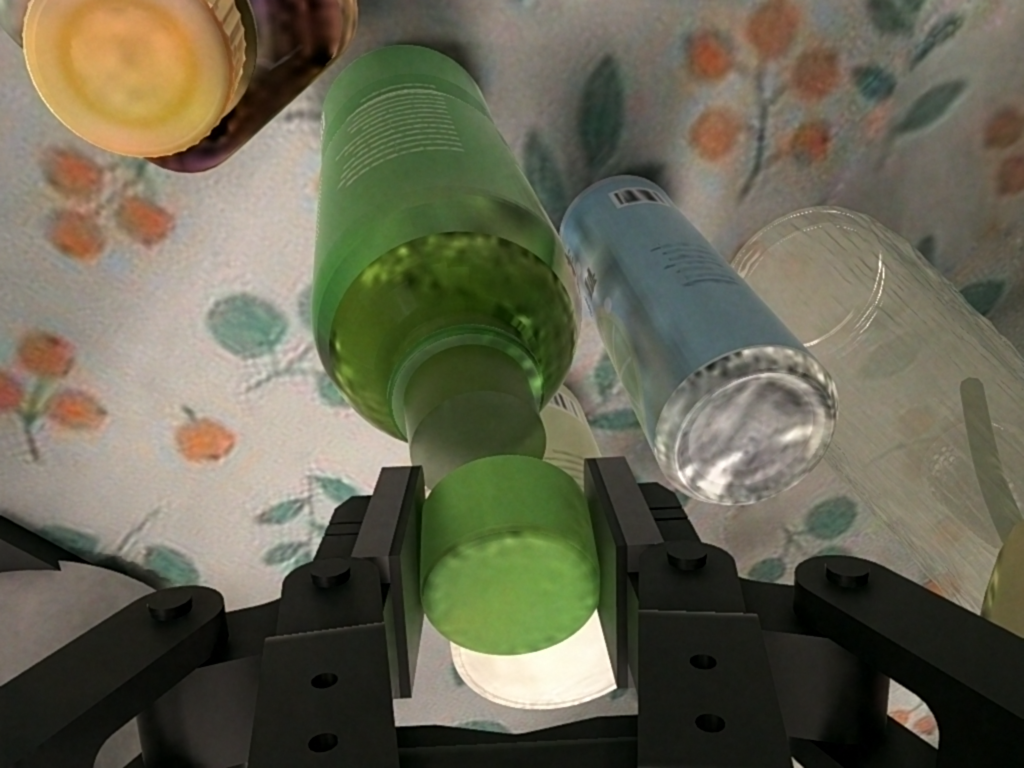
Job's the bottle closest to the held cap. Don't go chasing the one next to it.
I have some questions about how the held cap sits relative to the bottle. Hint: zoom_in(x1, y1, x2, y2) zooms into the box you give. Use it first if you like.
zoom_in(380, 340, 700, 660)
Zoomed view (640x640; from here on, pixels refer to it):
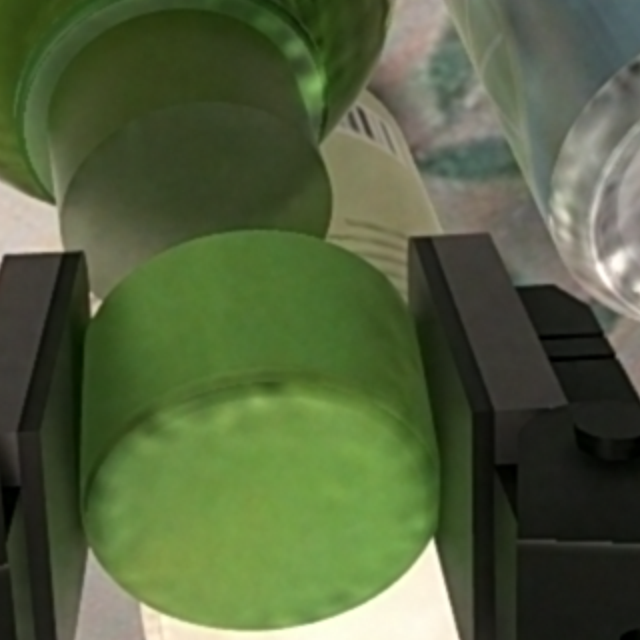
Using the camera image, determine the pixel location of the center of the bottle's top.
[197, 217]
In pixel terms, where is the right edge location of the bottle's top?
[332, 186]
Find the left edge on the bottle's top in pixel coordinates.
[61, 249]
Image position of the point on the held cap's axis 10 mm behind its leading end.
[258, 444]
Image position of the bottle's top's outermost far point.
[222, 321]
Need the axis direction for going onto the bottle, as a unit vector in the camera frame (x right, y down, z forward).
[-0.16, -0.53, 0.83]
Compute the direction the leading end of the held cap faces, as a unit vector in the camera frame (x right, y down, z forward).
[-0.07, -0.55, 0.83]
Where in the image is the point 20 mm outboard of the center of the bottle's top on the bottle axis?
[228, 356]
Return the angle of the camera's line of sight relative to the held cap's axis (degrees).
42.4
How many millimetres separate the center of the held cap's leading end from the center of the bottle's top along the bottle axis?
19.1 mm
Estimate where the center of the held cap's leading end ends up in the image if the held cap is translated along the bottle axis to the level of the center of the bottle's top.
[218, 229]
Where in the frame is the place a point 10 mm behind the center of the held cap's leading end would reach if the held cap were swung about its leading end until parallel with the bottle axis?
[269, 442]
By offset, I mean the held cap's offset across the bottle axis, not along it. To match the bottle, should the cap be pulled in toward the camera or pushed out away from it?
Pulled in
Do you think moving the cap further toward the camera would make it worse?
No
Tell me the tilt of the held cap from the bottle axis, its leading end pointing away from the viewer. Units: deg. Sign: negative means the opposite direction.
-0.1
